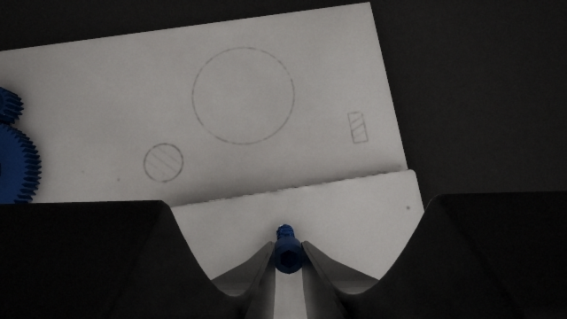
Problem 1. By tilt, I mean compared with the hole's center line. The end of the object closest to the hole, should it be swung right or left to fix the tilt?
It should be swung right.
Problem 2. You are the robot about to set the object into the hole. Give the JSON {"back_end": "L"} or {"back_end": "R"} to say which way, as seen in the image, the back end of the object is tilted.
{"back_end": "R"}
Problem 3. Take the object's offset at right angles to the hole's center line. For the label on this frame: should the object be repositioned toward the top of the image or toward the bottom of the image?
Bottom
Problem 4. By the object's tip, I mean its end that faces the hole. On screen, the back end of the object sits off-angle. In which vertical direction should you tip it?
Up
